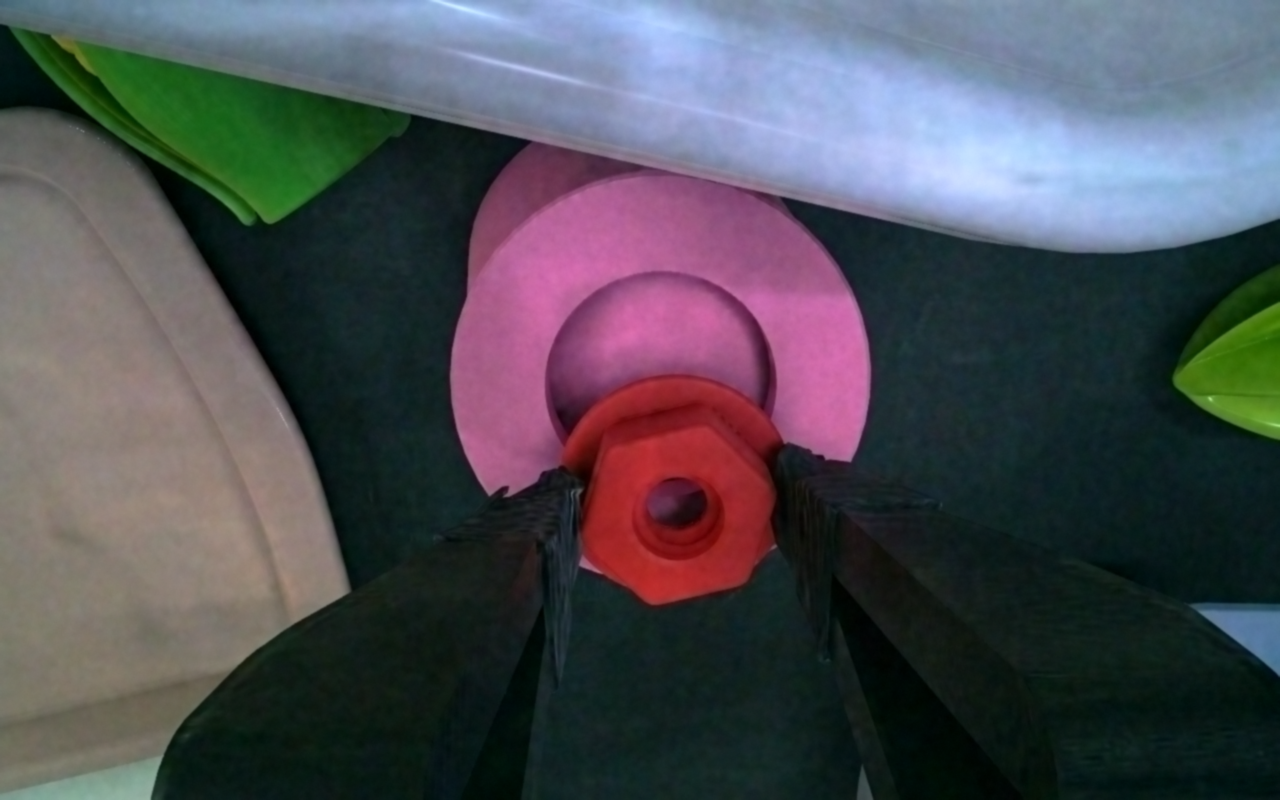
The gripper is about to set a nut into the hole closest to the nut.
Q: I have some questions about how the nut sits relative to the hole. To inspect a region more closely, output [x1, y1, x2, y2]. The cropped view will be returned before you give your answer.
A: [350, 0, 1060, 710]
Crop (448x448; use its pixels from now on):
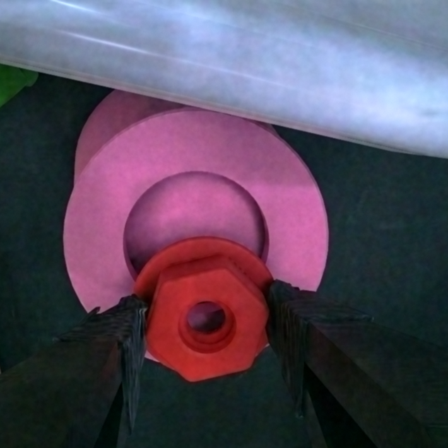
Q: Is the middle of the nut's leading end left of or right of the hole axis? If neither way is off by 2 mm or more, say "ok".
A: ok
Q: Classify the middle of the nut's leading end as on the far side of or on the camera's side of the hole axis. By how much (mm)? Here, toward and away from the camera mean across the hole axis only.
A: 13.2 mm to the far side
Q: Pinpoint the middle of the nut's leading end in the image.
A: [204, 306]
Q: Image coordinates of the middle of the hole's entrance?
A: [196, 244]
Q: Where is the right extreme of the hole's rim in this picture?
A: [269, 235]
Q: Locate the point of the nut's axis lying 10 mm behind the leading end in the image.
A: [206, 321]
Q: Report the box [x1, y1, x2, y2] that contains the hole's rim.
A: [123, 171, 268, 313]
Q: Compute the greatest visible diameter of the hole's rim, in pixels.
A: 146
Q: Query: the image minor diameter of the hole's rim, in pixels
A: 142
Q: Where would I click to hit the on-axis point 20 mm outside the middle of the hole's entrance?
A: [198, 265]
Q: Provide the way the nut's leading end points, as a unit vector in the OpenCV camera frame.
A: [-0.01, -0.26, 0.97]
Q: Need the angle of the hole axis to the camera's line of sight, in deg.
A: 13
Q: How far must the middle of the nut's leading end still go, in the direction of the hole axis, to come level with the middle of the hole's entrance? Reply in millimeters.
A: Can't tell exactly when looking along the axis: about 0 to 13 mm. A look from the side would help.
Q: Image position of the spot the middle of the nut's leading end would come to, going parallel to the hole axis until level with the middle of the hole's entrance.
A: [203, 295]
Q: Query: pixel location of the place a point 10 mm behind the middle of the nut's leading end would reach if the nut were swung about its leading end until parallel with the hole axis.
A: [206, 320]
